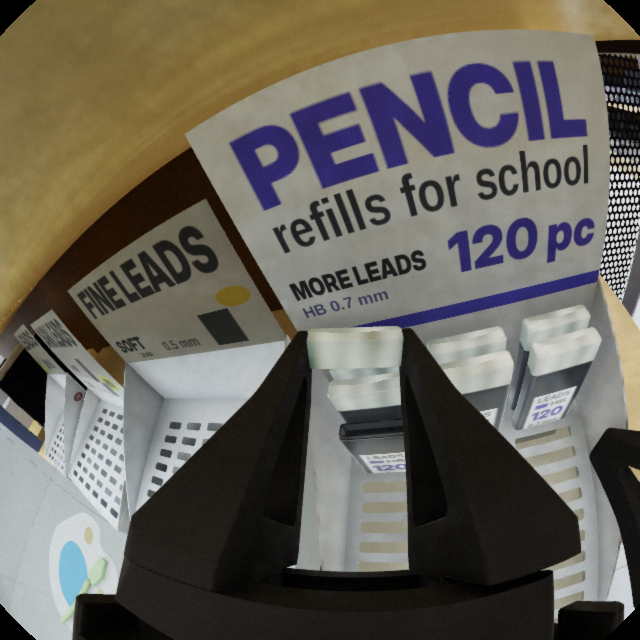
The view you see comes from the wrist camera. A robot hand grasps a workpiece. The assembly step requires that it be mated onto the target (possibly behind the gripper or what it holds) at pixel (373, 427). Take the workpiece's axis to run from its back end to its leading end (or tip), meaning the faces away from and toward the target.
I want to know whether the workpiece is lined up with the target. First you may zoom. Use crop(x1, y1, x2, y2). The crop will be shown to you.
crop(280, 290, 440, 450)
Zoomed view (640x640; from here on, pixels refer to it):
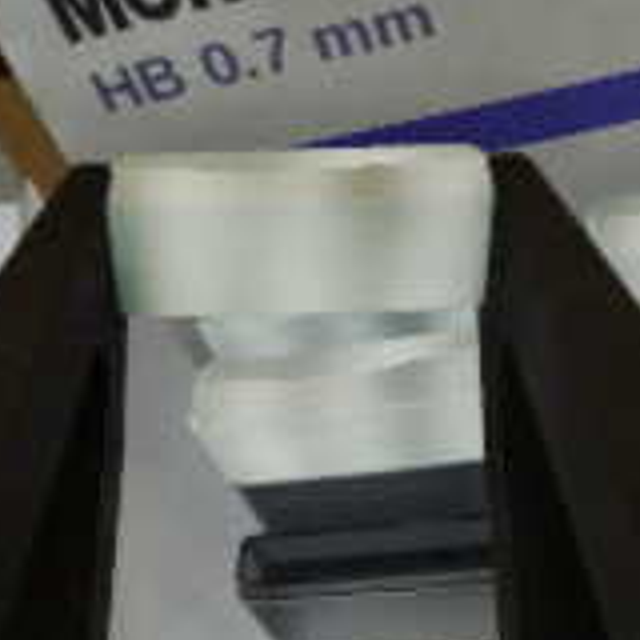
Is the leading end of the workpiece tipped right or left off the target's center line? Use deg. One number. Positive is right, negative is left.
-18
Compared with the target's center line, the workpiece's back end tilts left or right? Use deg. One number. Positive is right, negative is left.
+18
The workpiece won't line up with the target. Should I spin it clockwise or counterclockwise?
Spin it 6° clockwise.
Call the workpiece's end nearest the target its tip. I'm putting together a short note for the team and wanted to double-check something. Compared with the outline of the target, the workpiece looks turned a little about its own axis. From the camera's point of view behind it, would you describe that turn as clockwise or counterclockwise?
Counterclockwise
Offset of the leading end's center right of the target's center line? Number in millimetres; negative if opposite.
+4.5
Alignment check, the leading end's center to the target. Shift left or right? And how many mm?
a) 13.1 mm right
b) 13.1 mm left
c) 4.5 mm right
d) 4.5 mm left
d
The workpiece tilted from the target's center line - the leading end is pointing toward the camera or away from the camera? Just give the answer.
Toward
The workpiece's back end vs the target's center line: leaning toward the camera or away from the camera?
Away
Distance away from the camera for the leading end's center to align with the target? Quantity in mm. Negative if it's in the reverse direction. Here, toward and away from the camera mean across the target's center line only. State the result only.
-8.3
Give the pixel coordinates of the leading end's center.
(301, 286)
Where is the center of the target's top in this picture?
(375, 551)
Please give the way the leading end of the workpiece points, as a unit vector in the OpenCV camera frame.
[0.09, 0.86, 0.50]
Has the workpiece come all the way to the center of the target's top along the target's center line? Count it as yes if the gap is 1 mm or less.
No
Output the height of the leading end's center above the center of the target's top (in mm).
32.6 mm
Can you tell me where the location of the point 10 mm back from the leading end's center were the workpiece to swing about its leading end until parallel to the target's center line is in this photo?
(266, 210)
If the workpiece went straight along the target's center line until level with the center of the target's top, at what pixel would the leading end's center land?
(386, 473)
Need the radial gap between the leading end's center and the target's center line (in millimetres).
9.4 mm
